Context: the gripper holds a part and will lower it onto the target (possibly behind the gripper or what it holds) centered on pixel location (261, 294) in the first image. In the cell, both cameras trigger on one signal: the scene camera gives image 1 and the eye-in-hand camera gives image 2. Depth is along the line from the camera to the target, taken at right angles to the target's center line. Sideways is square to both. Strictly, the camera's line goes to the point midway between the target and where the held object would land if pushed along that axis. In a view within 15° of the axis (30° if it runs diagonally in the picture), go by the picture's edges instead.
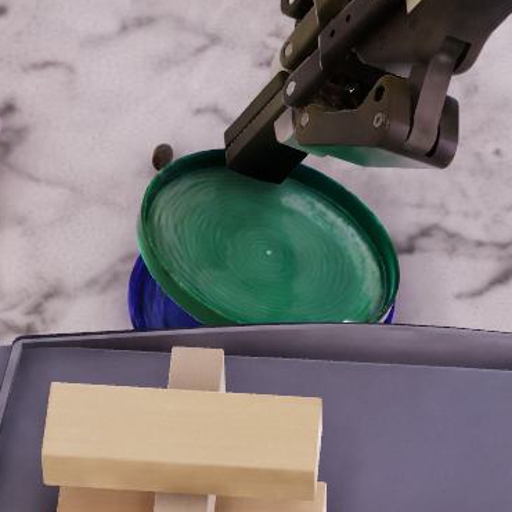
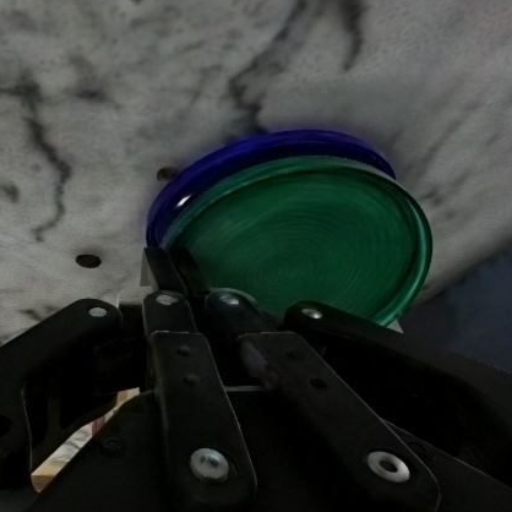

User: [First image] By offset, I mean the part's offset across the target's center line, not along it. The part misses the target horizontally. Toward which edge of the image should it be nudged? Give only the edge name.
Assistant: left
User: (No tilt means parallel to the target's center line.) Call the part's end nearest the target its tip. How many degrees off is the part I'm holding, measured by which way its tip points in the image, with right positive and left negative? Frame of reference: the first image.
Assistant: -17.9°
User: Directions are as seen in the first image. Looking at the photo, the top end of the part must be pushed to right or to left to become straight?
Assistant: left
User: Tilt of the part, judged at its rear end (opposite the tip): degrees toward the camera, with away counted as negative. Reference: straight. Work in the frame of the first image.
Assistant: -7.5°
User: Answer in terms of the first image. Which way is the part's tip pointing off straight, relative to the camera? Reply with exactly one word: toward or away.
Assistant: toward
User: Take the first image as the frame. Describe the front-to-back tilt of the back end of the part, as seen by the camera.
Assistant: Leaning away from the camera
